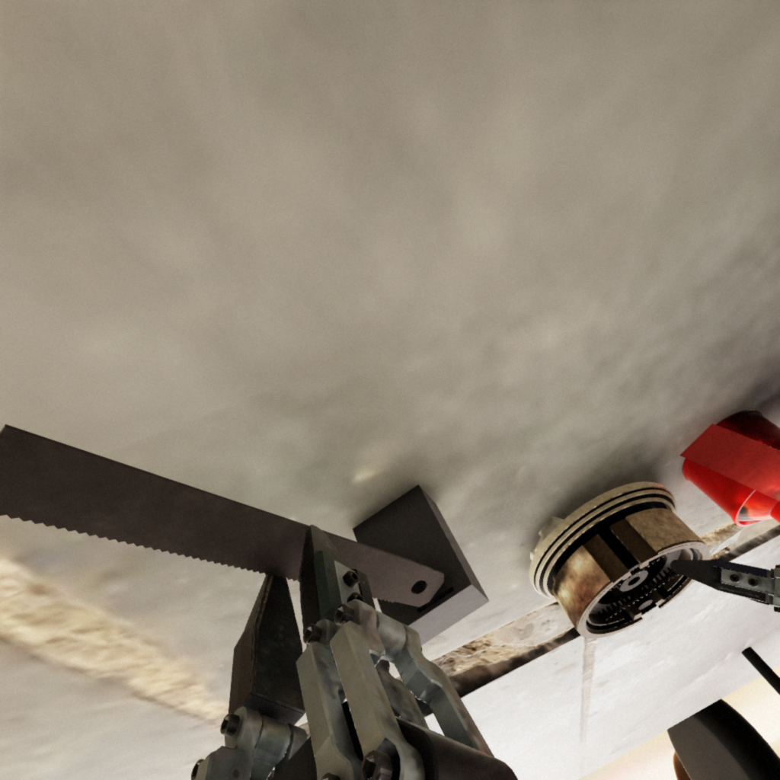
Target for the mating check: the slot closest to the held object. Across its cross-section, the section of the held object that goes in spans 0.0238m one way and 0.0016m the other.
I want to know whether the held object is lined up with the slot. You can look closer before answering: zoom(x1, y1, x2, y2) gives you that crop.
zoom(310, 480, 480, 650)
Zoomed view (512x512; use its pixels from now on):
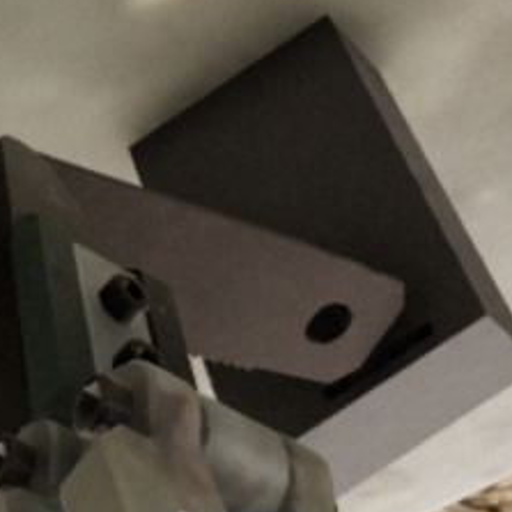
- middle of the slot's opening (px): (377, 362)
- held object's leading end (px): (378, 334)
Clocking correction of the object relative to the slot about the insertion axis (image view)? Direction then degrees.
CW 14.4 deg
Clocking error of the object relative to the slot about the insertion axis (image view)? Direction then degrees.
CCW 14.4 deg
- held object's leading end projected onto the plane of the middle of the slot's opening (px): (388, 342)
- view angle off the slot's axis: 28.9 degrees
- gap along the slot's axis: 4.7 mm
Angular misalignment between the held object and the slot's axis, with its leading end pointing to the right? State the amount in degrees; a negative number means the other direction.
10.3
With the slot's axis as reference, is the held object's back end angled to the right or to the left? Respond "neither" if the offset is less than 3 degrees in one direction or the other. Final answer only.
left
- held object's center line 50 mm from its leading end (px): (212, 288)
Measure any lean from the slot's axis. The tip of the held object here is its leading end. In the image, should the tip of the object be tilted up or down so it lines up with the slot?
down
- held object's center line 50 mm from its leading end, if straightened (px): (256, 235)
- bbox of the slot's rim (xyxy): [320, 320, 434, 404]
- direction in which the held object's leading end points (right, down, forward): [0.61, 0.43, 0.66]
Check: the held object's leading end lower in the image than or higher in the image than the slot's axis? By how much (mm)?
higher, 3.2 mm
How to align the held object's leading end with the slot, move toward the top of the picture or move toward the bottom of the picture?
down
